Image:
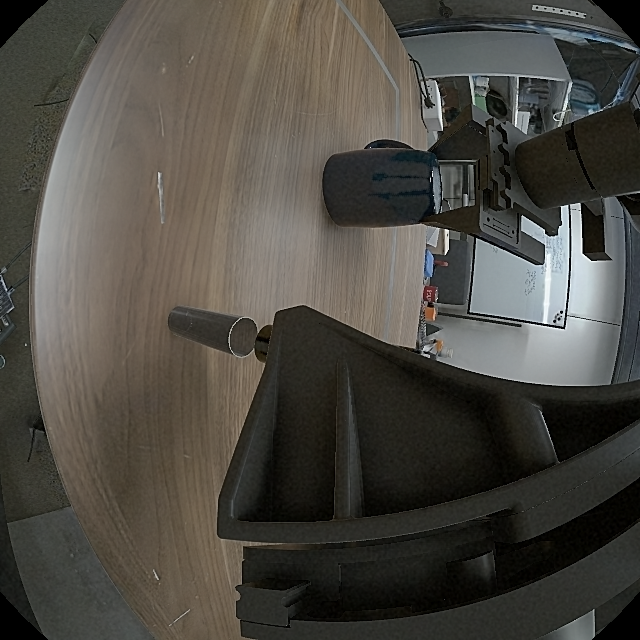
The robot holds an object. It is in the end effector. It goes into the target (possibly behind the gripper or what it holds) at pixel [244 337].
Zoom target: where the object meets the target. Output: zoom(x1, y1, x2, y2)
zoom(210, 300, 310, 400)
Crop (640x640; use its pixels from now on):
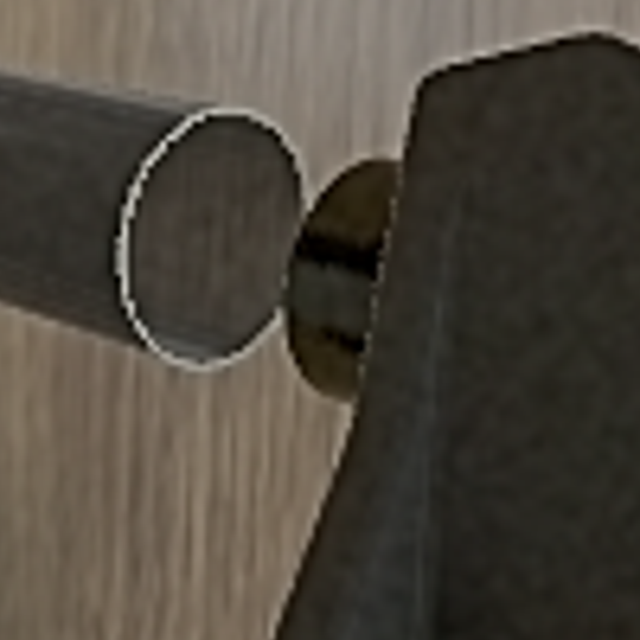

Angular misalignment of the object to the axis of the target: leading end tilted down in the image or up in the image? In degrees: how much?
0°

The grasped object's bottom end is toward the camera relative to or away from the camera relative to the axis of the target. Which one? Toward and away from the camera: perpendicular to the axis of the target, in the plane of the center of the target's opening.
toward

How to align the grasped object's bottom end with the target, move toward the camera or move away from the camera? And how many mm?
away, 4.2 mm

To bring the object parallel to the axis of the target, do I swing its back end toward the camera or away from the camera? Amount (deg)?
toward, 3°

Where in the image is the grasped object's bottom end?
(361, 278)

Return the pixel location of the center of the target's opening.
(221, 240)

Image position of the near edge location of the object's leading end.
(284, 259)

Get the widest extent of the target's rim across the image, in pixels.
250 px

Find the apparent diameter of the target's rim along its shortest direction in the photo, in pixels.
175 px

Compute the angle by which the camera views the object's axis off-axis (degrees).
53°

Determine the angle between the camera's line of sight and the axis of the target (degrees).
45°

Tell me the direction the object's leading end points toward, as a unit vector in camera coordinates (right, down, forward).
[-0.87, -0.15, 0.46]

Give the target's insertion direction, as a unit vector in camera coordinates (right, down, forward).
[-0.85, -0.13, 0.51]

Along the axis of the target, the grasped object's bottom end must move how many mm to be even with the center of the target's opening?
17.1 mm

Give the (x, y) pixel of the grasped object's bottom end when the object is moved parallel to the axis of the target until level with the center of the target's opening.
(179, 233)
